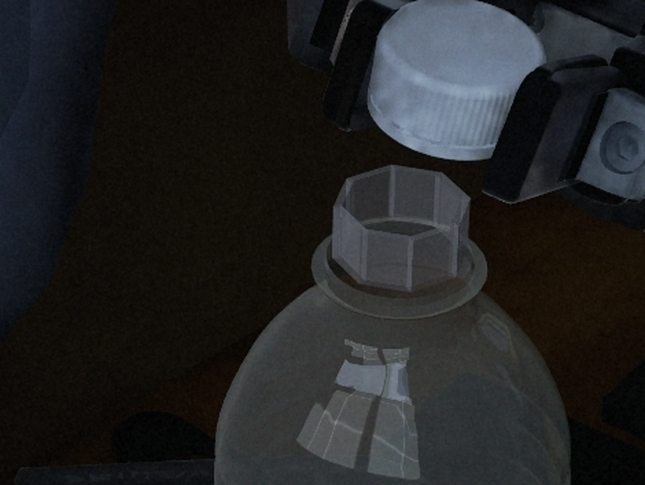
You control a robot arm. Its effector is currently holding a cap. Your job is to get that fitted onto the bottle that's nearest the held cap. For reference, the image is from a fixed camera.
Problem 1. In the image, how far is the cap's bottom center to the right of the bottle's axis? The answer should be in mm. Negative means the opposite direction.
7
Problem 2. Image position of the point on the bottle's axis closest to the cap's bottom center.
(404, 140)
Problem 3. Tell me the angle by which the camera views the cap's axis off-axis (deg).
55
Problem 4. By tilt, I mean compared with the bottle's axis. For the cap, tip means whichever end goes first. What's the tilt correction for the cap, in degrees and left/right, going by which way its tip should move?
7° right
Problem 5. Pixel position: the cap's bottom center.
(450, 109)
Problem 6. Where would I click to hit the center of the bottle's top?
(401, 201)
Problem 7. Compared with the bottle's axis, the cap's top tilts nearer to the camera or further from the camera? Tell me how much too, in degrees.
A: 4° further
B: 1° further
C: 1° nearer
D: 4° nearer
D
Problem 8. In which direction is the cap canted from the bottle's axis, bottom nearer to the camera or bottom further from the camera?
Further
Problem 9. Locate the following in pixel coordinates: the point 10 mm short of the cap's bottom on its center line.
(459, 61)
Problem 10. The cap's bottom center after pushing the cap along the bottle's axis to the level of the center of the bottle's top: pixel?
(447, 171)
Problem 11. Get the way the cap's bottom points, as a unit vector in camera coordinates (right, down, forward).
[-0.14, 0.76, 0.64]
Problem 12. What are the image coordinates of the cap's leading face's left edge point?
(366, 98)
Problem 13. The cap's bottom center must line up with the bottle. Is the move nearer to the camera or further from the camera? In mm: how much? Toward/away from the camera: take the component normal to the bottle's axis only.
10 mm nearer
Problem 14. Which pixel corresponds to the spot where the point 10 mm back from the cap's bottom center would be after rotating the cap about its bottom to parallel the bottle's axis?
(452, 58)
